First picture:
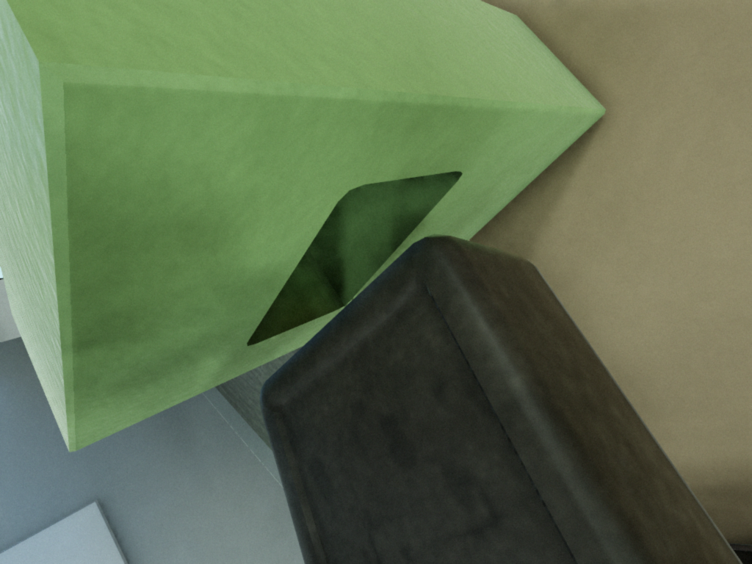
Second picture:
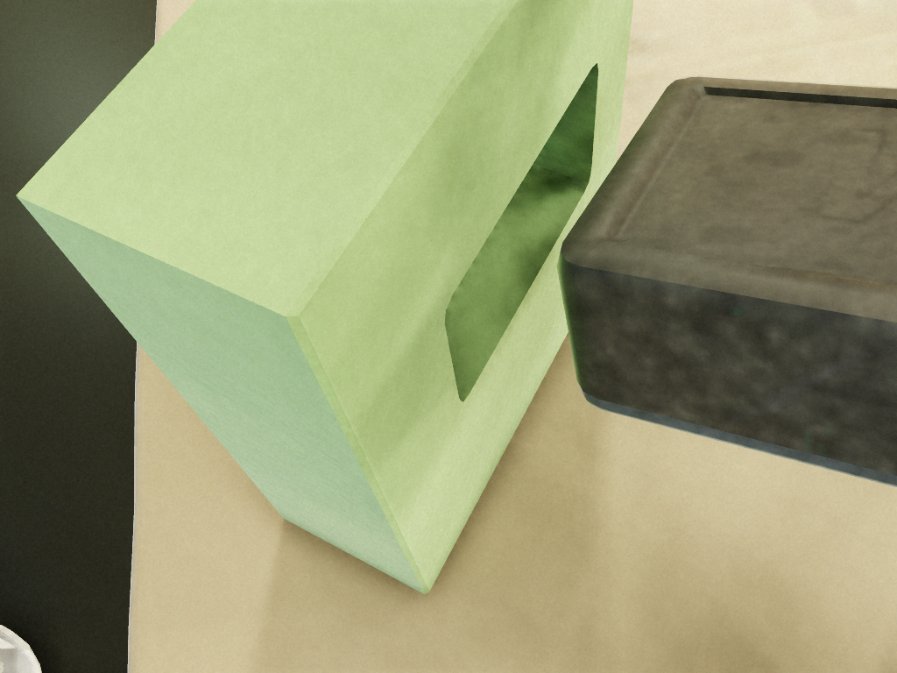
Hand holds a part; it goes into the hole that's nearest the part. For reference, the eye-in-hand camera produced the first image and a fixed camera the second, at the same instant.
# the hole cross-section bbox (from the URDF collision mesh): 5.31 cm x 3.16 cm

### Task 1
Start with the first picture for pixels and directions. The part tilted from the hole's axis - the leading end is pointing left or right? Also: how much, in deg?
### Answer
8° right
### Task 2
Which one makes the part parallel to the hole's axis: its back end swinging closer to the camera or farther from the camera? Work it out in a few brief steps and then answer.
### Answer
If it were straight, the part would be seen about 81° from end-on
It's seen about 70° from end-on
Its back end leans 81 - 70 = 11° closer to the camera, so its leading end points farther from the camera
Answer: Farther
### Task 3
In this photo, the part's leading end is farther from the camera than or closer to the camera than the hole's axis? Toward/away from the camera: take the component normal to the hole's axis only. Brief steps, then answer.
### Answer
The first picture: leading end at (382, 318), hole at (345, 267)
The second picture: leading end at (622, 231), hole at (528, 235)
Let g be the gap along the axis, d the offset away from the first picture's camera, and s the offset to the right in the first picture
s ≈ 0.4 mm
In the first picture it looks 11.8 mm out along the axis: 0.95 g + 0.3 d = 11.8
In the second picture it looks -5.7 mm across the axis (down is positive): 0.99 d - 0.17 s = -5.7
Solving: g = 14.2 mm, d = -5.7 mm
Answer: Closer
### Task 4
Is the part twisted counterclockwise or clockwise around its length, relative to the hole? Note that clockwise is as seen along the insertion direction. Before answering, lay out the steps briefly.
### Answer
Across its leading end, its midline runs from (313, 376) to (479, 238)
Matched to the hole, that would run from (332, 373) to (459, 235)
So it's rolled about 12° clockwise
Answer: Clockwise
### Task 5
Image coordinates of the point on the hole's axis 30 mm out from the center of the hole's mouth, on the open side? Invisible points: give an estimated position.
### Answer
(428, 392)
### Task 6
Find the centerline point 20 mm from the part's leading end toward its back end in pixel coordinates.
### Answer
(430, 421)
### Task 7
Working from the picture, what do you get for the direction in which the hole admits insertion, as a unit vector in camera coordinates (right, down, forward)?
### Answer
[-0.55, -0.80, 0.23]
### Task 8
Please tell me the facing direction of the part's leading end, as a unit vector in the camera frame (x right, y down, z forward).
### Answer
[-0.39, -0.82, 0.43]
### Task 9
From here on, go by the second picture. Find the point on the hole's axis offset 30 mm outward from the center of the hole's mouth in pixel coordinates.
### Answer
(704, 301)
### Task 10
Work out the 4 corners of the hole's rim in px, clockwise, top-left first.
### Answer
(599, 54), (590, 181), (461, 408), (442, 311)
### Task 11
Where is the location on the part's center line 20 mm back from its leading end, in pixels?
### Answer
(750, 251)
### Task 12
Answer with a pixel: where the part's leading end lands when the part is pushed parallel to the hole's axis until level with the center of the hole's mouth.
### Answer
(540, 202)
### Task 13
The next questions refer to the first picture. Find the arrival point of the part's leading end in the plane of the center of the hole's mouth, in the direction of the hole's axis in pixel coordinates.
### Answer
(342, 258)
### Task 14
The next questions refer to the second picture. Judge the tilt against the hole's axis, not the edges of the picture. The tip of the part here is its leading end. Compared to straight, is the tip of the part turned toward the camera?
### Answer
No
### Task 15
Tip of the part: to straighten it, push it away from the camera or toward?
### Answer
Toward
